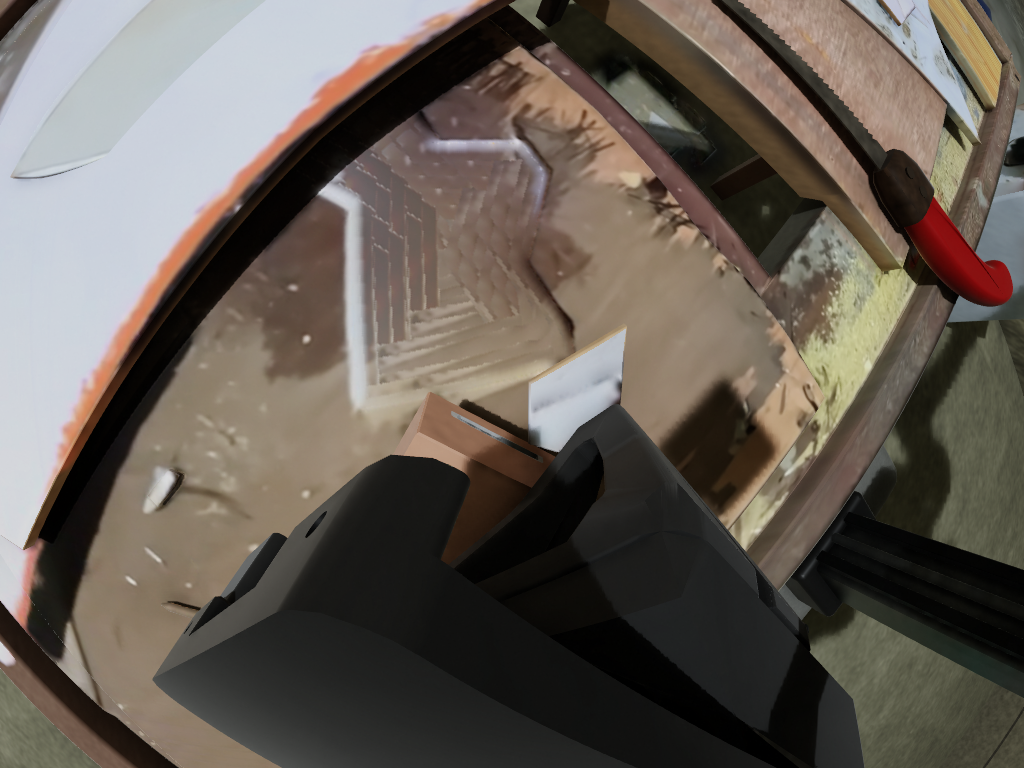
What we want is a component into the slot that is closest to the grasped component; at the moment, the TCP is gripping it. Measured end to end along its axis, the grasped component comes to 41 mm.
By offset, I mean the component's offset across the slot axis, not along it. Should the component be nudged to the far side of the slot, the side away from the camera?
No
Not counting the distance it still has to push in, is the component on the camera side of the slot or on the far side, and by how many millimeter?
On the far side, 3.8 mm.
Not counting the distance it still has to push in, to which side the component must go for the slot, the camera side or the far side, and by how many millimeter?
To the camera side, 3.8 mm.
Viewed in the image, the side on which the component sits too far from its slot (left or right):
Right
